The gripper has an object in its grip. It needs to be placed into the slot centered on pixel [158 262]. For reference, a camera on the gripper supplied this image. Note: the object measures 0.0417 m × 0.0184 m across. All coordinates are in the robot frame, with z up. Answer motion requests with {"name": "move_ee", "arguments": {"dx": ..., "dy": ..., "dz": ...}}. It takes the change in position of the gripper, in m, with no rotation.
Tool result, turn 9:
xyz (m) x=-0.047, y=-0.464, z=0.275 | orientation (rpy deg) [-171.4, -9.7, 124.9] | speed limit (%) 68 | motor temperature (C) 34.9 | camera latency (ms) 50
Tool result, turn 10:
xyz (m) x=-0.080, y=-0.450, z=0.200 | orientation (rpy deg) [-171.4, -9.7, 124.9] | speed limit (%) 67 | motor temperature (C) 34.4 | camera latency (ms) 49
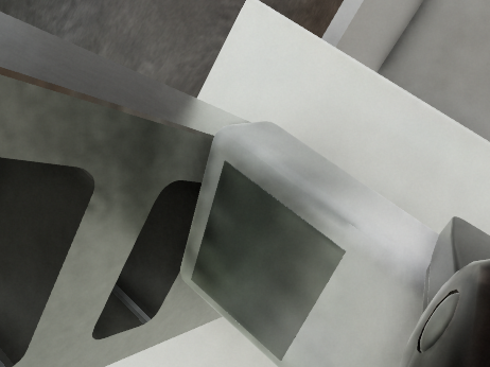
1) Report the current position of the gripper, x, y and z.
x=-0.080, y=-0.450, z=0.200
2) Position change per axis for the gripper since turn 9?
x=-0.033, y=0.014, z=-0.075
